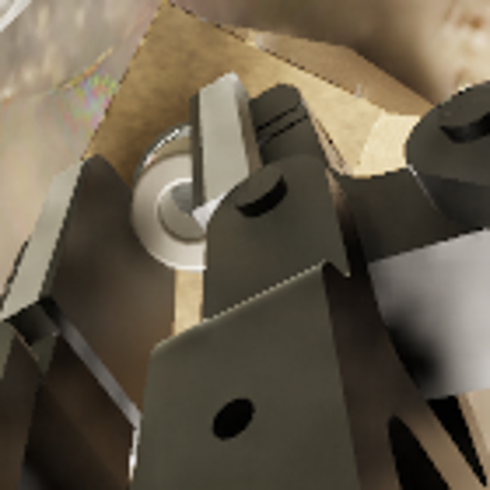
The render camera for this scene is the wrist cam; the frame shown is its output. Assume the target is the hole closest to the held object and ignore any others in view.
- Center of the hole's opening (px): x=207, y=195
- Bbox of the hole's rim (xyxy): [137, 124, 278, 267]
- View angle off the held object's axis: 17.4 degrees
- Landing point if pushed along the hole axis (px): x=197, y=188

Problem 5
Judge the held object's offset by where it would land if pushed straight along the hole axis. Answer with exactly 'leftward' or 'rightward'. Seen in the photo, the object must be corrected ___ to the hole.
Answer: rightward

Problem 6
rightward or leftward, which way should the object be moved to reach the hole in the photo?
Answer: rightward

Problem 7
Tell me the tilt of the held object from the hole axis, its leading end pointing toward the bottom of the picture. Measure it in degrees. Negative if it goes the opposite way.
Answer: -12.8

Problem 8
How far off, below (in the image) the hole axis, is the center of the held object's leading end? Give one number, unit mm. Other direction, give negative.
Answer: -1

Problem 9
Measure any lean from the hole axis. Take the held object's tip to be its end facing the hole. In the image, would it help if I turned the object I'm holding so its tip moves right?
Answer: No
